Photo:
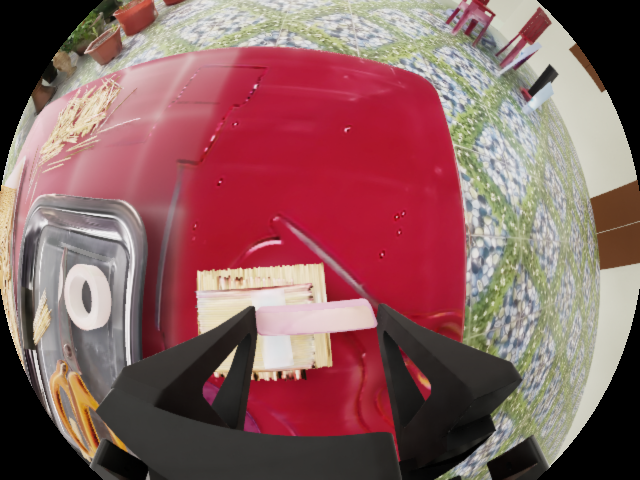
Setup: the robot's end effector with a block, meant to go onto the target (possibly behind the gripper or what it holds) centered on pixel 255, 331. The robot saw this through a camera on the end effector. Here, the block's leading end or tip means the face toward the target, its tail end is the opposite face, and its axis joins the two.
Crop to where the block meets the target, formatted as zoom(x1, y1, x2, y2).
zoom(170, 100, 530, 460)
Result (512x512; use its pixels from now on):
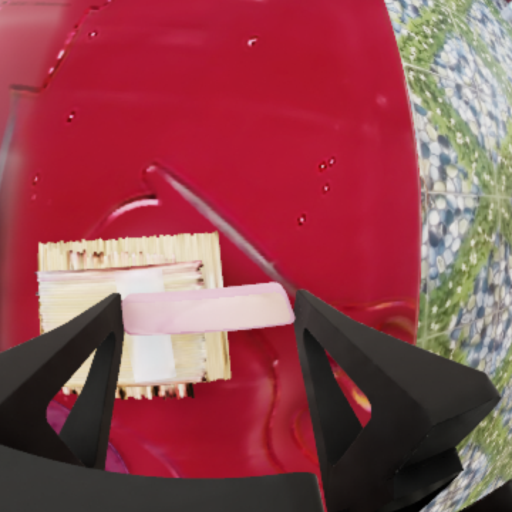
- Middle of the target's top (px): (121, 329)
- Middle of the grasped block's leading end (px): (207, 306)
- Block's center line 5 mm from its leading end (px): (207, 311)
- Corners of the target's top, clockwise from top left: (33, 267), (202, 259), (213, 381), (49, 387)
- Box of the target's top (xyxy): [33, 259, 213, 387]
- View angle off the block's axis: 19°
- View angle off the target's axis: 16°
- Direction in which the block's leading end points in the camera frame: [0.01, 0.01, 1.00]
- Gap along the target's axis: 7.9 mm
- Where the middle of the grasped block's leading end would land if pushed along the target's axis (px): (205, 303)
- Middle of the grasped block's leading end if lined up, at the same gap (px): (118, 333)
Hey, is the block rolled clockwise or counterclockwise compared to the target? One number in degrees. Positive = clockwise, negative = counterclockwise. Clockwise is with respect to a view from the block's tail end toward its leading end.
-1
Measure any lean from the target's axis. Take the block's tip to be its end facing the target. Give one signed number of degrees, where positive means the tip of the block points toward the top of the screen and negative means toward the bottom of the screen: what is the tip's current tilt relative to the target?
10
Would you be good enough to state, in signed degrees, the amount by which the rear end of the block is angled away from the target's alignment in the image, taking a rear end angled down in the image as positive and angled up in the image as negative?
+10°
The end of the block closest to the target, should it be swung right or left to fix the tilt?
It should be swung left.
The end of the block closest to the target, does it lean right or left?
It leans right.
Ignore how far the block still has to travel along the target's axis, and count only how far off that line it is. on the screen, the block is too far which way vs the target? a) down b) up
b
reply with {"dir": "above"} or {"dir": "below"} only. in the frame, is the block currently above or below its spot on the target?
{"dir": "above"}
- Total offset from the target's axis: 36.1 mm
